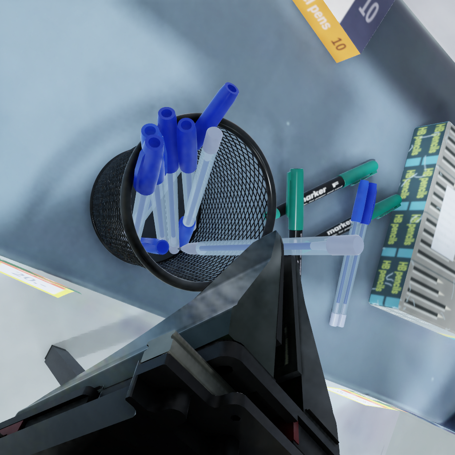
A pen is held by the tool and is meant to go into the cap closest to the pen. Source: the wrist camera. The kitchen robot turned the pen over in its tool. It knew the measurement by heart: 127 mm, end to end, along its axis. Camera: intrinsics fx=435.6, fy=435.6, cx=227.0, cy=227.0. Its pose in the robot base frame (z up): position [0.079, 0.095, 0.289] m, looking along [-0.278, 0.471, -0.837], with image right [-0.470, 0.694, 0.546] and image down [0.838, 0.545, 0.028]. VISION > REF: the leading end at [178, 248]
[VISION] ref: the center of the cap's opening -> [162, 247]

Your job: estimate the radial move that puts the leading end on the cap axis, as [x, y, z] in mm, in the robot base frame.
[1.7, -2.7, 0.0]
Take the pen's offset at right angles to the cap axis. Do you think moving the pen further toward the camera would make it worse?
No
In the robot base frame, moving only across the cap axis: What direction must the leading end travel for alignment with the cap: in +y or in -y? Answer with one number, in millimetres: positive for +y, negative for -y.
-3
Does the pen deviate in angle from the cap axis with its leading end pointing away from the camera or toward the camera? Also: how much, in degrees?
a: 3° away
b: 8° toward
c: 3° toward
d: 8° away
c
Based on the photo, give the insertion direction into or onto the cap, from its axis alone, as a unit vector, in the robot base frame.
[0.00, 0.00, -1.00]
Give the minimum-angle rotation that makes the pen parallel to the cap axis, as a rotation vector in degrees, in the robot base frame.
[1, 6, 0]
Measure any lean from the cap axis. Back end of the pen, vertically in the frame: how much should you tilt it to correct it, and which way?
5°, down
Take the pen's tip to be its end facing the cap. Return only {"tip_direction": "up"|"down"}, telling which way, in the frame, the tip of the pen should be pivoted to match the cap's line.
{"tip_direction": "up"}
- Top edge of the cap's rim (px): [163, 241]
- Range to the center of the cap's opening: 27.3 cm
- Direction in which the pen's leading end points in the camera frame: [-0.61, 0.05, 0.79]
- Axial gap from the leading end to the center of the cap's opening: 15 mm
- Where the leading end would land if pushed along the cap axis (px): [167, 247]
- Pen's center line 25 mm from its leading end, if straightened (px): [198, 252]
